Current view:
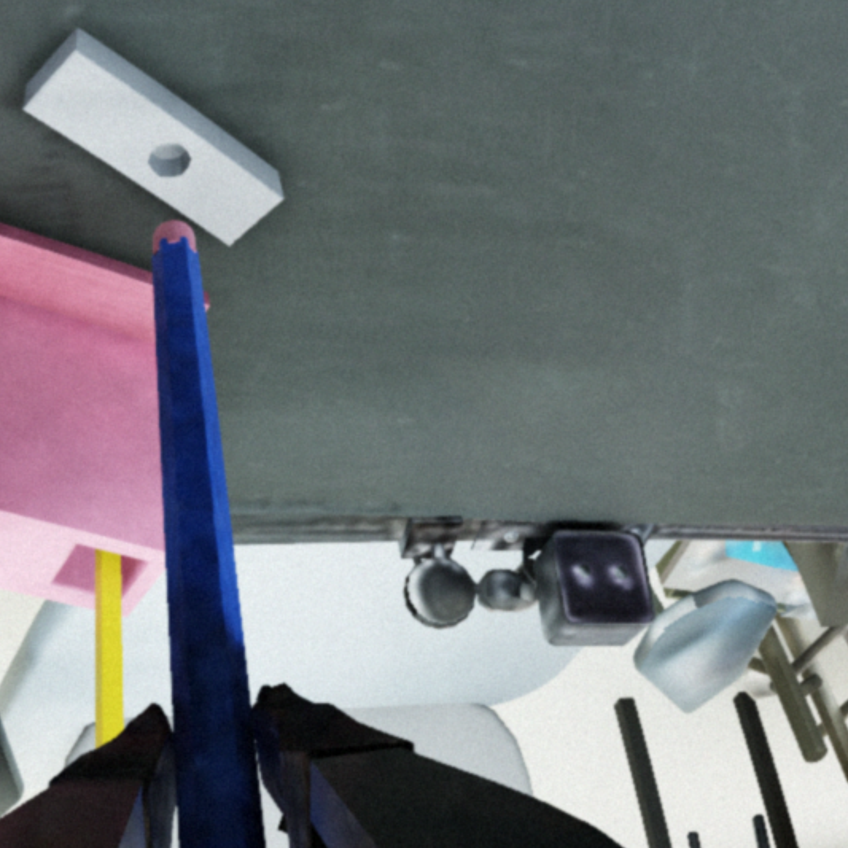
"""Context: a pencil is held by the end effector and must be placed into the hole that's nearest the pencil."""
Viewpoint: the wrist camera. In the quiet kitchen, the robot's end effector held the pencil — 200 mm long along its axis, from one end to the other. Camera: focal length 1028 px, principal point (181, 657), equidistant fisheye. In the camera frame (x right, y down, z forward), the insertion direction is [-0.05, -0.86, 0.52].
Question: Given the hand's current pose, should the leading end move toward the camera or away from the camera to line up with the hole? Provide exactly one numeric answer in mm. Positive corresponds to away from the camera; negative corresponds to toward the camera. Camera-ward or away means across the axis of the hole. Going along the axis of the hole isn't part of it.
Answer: -2.6
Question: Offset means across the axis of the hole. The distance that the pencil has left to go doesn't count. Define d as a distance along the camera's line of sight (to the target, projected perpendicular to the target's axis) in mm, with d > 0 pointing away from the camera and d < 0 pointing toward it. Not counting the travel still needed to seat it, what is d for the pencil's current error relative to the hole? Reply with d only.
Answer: 2.6
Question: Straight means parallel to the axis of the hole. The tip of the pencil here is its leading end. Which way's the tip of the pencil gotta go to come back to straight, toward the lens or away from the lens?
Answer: Toward
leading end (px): (173, 237)
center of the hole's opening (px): (169, 160)
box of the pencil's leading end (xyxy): [152, 218, 194, 255]
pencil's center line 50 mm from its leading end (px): (182, 338)
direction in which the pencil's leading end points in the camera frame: [-0.04, -0.76, 0.65]
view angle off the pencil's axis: 26 degrees
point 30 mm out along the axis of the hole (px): (174, 220)
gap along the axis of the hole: 33.6 mm
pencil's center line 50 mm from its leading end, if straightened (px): (182, 369)
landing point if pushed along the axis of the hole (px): (168, 168)
